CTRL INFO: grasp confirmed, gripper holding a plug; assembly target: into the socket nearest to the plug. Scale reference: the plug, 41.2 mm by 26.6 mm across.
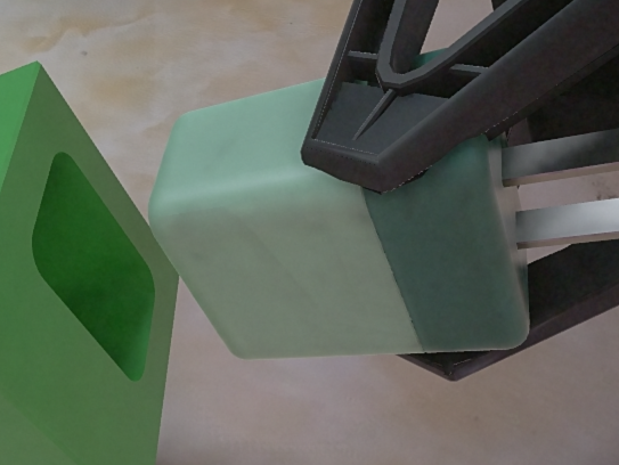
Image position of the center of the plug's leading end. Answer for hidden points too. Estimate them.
[204, 242]
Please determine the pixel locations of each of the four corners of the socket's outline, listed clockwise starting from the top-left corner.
[58, 138], [157, 279], [141, 392], [25, 258]
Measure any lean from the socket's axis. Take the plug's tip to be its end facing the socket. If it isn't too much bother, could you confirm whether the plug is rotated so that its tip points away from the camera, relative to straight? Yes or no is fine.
Yes
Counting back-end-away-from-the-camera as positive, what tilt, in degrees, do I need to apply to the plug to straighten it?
5 degrees
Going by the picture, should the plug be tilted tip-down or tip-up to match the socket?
tip-down
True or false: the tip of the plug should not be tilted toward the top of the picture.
True
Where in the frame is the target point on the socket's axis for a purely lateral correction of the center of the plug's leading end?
[202, 249]
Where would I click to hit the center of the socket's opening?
[101, 270]
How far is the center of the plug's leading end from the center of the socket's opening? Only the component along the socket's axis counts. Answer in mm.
20 mm
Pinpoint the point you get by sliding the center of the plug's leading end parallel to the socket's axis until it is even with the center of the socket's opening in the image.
[103, 264]
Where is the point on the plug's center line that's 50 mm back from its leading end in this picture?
[547, 194]
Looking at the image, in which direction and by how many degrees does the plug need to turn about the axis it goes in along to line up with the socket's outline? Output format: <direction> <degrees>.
counterclockwise 2
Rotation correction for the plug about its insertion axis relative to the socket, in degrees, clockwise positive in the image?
-2
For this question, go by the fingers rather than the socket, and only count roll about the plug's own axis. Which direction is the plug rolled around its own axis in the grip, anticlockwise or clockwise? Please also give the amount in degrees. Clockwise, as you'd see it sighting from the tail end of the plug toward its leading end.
0°
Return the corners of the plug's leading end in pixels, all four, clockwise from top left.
[171, 106], [256, 259], [233, 368], [135, 220]
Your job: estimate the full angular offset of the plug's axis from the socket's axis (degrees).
6°
